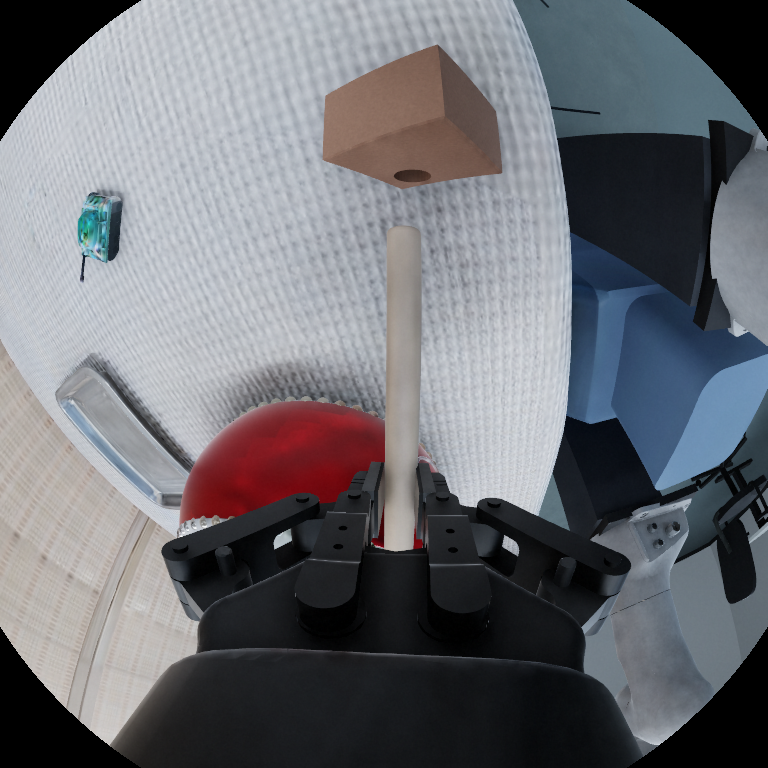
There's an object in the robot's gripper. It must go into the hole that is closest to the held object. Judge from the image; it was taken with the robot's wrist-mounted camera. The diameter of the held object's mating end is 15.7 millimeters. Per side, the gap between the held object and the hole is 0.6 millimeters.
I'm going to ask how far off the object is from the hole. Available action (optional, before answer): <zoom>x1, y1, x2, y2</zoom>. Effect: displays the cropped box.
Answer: <zoom>290, 140, 540, 390</zoom>
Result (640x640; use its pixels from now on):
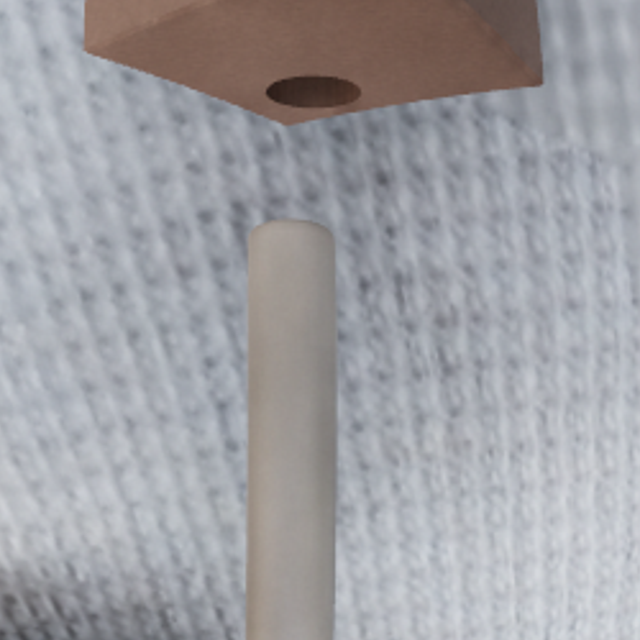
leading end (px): [291, 229]
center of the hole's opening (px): [313, 92]
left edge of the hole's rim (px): [265, 93]
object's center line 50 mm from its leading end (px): [291, 506]
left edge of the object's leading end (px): [248, 229]
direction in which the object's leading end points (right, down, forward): [0.00, -0.99, -0.14]
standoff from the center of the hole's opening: 25.3 mm
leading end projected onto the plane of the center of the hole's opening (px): [289, 99]
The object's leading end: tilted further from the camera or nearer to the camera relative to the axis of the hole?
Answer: further
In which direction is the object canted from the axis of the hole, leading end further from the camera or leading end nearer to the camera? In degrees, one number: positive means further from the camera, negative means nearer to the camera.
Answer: 8
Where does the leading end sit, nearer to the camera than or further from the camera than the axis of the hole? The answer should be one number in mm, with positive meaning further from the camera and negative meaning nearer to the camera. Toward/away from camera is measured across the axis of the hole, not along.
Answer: 3.7
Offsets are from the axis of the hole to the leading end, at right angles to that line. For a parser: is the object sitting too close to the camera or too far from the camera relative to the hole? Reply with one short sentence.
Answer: It is too far from the camera.
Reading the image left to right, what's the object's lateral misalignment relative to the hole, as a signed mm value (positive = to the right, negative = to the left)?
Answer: -4.4 mm
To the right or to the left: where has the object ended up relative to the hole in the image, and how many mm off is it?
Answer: To the left, 4.4 mm
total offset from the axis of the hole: 5.7 mm
